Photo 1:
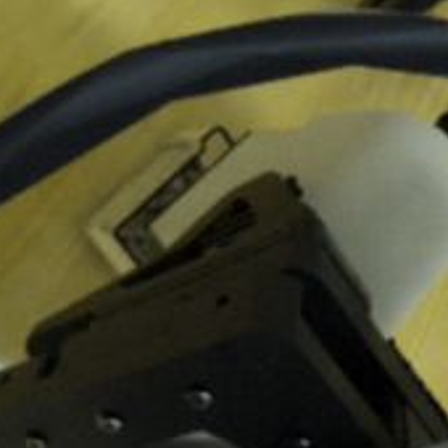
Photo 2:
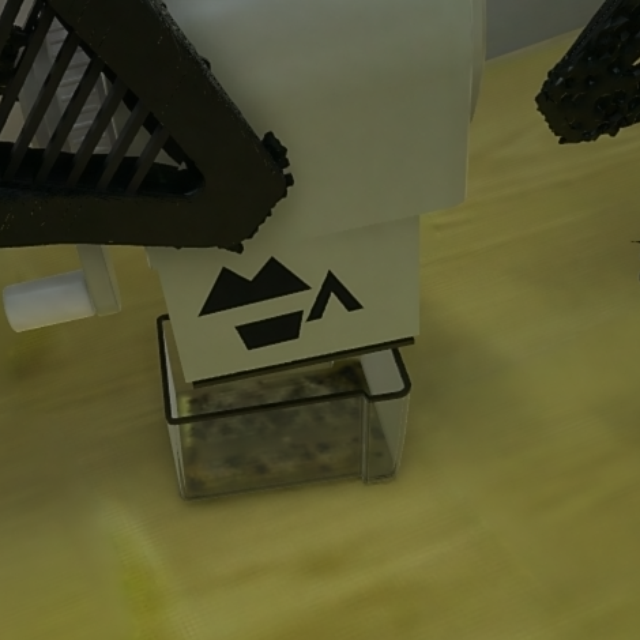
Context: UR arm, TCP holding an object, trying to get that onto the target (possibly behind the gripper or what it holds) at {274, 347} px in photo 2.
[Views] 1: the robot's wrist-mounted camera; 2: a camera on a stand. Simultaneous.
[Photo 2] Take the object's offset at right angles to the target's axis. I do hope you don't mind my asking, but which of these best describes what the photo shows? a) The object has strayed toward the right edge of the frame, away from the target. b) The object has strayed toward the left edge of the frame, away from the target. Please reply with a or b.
a
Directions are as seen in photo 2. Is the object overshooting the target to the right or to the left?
right
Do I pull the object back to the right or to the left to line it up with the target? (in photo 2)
left
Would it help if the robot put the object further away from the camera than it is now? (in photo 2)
Yes
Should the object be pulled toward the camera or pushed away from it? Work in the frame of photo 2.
pushed
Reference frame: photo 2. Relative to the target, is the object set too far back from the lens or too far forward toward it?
Too far forward toward the lens, 3.3 mm.
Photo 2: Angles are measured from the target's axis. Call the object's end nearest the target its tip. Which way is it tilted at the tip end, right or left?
right
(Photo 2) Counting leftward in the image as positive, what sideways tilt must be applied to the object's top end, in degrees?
-3°
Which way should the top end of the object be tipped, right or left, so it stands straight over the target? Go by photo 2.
It should be tipped right.
